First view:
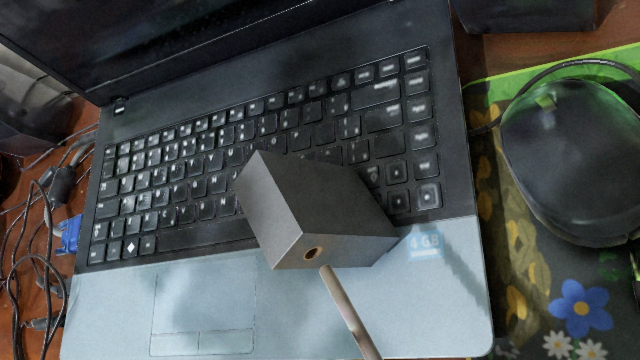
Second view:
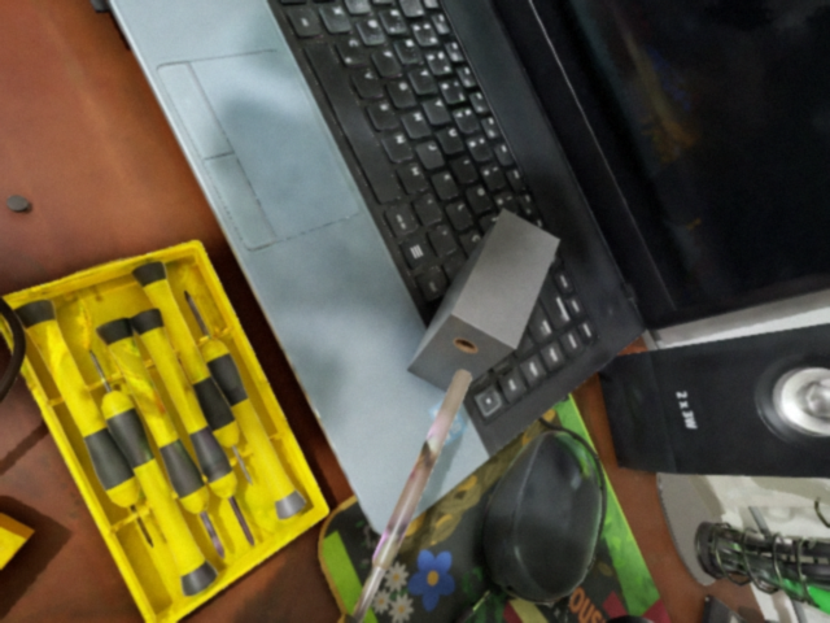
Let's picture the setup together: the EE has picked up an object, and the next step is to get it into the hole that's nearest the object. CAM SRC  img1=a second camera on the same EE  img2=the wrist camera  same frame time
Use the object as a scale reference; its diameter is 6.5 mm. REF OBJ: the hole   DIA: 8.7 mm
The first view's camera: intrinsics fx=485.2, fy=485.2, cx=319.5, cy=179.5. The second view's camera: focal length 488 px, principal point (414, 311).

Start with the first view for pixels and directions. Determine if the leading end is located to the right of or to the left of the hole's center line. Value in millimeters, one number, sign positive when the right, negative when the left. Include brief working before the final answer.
Leading end at (324, 267), hole at (312, 253)
Gap along the axis ≈ 11.4 mm
Pushed straight in, it lands at (313, 248)
Its miss has a component of 3.0 px to the right
Scale that way ≈ 2.06 px/mm
Offset = 3.0 / 2.06 = 1.5 mm
Answer: 1.5
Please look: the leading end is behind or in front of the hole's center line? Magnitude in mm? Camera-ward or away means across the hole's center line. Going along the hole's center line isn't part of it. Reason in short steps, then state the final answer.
The first view: leading end at (324, 267), hole at (312, 253)
The second view: leading end at (465, 372), hole at (465, 345)
Let g be the gap along the axis, d the offset away from the first view's camera, and s the offset to the right in the first view
s ≈ 1.5 mm
In the first view it looks 8.3 mm out along the axis: 0.9 g + 0.45 d = 8.3
In the second view it looks 4.2 mm across the axis (right is positive): -0.73 d + 0.68 s = 4.2
Solving: g = 11.4 mm, d = -4.4 mm
Answer: In front, 4.4 mm
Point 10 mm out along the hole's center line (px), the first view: (322, 269)
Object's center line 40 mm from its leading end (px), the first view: (365, 343)
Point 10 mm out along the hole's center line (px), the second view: (455, 366)
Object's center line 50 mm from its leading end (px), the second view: (410, 497)
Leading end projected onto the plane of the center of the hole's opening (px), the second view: (476, 348)
